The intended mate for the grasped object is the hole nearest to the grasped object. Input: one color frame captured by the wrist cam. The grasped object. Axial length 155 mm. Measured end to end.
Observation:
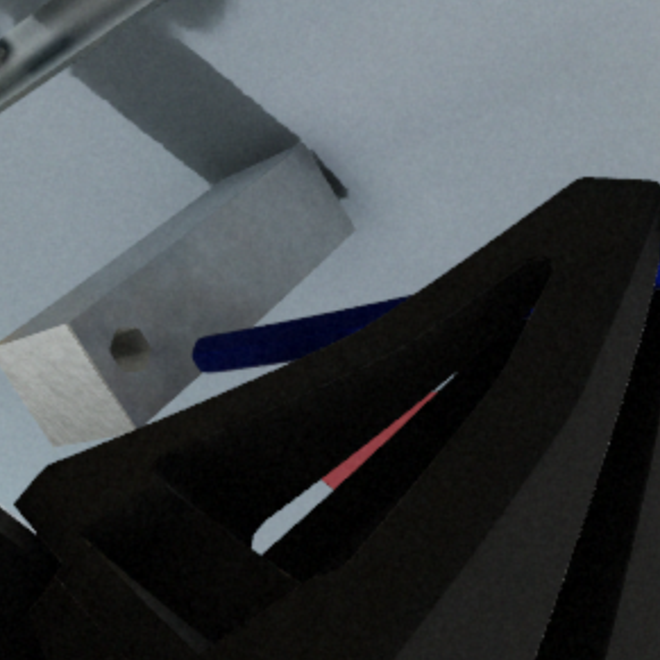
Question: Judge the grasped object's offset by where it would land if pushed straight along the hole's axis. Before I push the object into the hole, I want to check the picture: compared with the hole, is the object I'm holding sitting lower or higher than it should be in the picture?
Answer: lower
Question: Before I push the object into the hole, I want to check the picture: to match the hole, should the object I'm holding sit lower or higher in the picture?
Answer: higher
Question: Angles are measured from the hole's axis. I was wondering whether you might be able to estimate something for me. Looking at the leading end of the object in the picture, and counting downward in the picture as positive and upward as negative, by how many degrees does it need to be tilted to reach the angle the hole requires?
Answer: +4°
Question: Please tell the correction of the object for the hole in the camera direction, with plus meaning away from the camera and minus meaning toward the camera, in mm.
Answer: -8.1 mm
